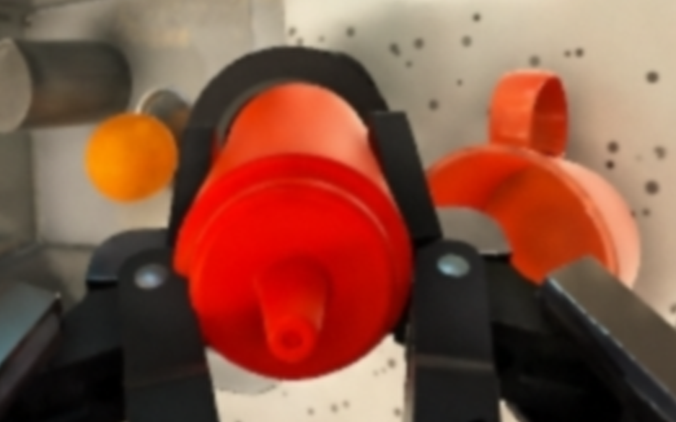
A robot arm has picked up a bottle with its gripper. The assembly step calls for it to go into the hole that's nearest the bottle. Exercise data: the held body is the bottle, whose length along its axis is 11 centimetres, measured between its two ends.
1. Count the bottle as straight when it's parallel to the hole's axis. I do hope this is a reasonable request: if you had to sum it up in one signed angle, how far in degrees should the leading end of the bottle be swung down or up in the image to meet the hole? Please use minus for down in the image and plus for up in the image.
-7°

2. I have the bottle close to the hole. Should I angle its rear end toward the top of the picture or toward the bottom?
Top

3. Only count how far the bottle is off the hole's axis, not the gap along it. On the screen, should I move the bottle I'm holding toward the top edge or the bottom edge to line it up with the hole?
bottom
